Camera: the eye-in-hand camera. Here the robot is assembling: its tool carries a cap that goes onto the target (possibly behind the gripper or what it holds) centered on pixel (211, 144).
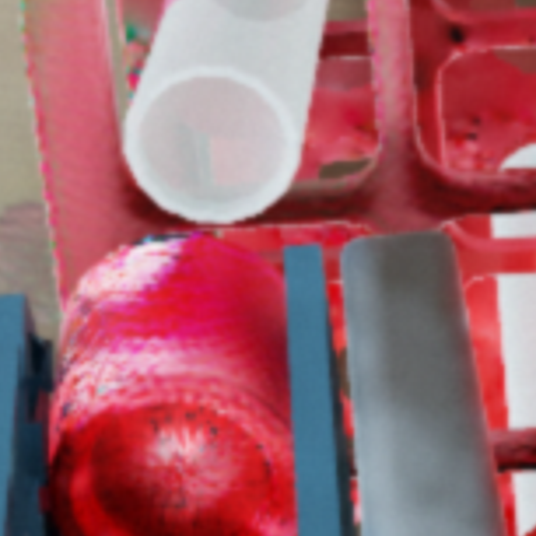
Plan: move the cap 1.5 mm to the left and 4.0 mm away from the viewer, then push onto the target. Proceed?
No. That move goes the wrong way. Swing the cap's tail end 6° to the left, pivoting on its leading end. Move the cap 1.5 mm to the left and 4.0 mm toward the viewer. Then slide it straight on.
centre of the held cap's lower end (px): [185, 341]
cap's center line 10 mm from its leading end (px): [181, 431]
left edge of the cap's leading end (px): [62, 315]
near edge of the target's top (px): [231, 64]
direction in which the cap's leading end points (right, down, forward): [0.03, -0.43, 0.90]
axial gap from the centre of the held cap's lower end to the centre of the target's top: 18.3 mm
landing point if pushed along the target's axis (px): [219, 205]
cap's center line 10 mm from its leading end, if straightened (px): [163, 429]
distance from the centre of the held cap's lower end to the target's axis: 4.3 mm
